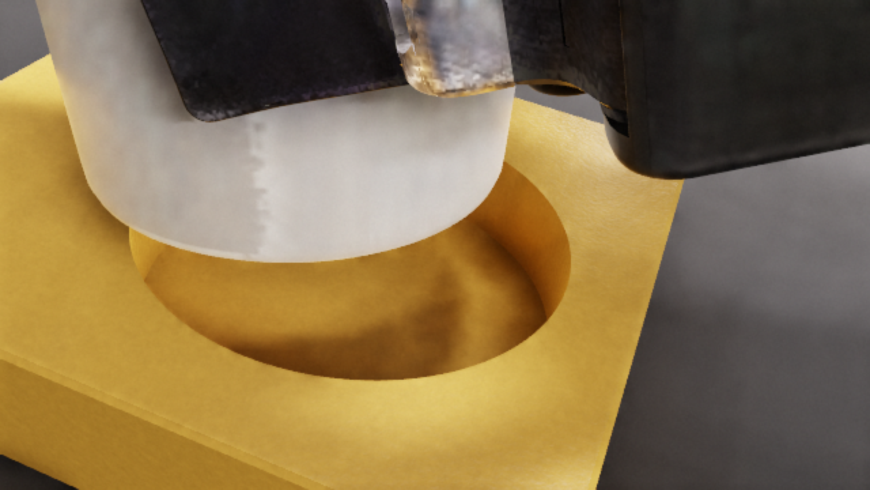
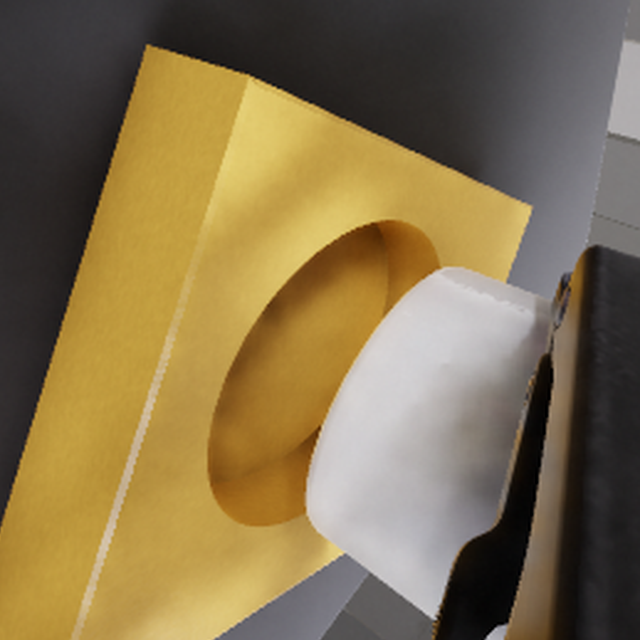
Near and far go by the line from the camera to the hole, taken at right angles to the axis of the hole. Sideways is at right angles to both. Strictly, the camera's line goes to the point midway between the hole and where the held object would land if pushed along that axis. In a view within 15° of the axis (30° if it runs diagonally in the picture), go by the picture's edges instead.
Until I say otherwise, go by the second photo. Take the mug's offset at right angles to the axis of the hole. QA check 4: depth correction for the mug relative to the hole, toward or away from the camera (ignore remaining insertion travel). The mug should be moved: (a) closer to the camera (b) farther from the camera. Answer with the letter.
a
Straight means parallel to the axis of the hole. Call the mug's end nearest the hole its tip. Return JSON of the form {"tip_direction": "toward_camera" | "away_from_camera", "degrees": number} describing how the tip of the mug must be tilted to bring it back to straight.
{"tip_direction": "away_from_camera", "degrees": 7.4}
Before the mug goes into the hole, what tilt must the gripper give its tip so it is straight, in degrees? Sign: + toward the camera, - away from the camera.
-7.4°
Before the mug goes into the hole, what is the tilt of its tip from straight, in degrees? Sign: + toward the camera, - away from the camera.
+7.4°
